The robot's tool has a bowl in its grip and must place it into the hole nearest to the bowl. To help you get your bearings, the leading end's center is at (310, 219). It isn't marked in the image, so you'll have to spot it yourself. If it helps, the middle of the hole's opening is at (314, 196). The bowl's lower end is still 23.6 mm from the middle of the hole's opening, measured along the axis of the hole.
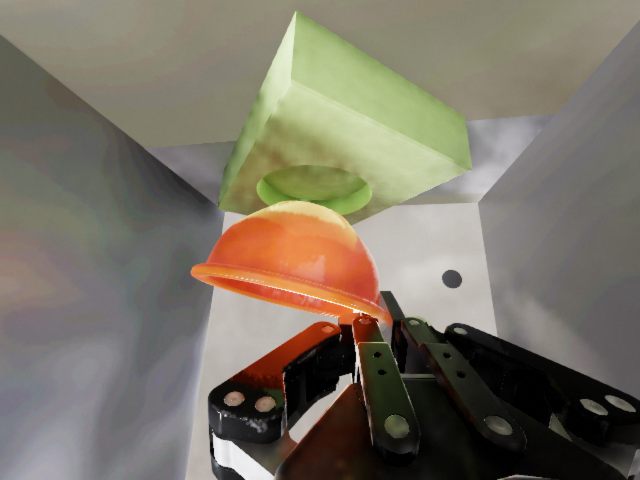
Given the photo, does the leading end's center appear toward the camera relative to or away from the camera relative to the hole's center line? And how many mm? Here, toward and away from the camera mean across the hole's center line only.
15.3 mm toward

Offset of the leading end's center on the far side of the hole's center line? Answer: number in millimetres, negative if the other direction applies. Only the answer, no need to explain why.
-15.3

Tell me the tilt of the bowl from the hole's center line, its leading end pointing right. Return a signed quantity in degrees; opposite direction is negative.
+11

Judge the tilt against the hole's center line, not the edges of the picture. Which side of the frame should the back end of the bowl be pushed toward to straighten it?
Right

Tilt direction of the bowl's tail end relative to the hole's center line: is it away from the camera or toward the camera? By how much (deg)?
1 deg toward
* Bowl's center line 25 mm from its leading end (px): (301, 256)
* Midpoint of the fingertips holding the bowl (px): (370, 306)
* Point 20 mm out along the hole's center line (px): (313, 222)
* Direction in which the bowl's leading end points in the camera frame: [0.22, -0.92, 0.32]
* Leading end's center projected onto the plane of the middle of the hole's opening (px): (312, 185)
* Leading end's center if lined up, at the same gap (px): (312, 227)
